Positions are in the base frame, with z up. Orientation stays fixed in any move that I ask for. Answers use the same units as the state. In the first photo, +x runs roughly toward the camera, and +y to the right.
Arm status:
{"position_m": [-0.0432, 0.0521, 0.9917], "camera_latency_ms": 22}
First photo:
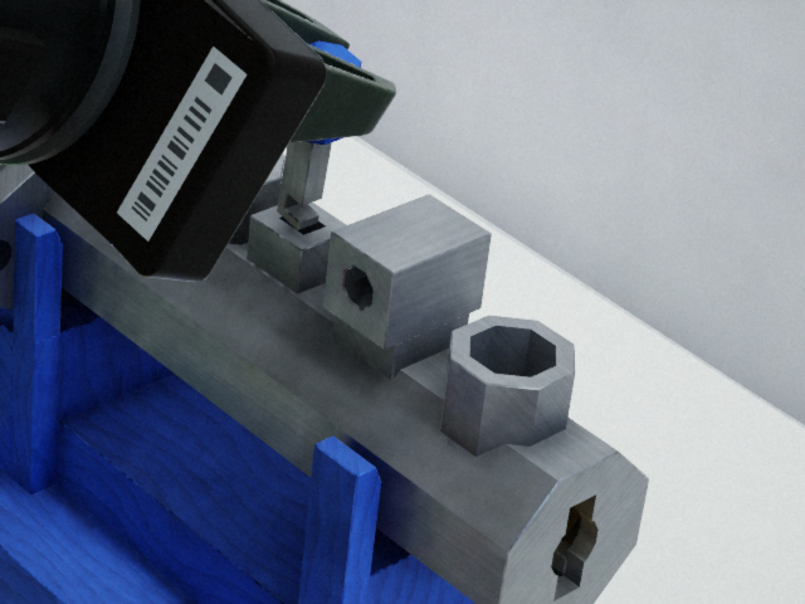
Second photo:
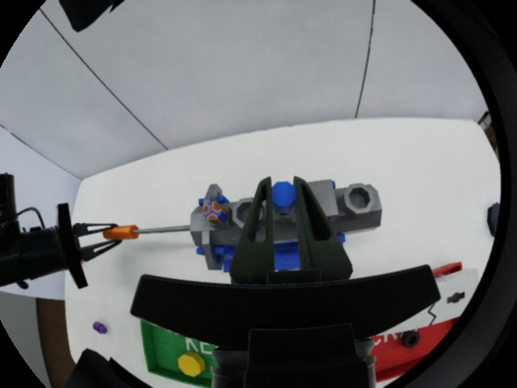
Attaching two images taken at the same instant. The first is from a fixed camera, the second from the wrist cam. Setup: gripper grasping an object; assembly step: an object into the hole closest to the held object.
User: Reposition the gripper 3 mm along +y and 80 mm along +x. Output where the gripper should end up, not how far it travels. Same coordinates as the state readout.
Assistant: [0.0368, 0.0551, 0.9917]
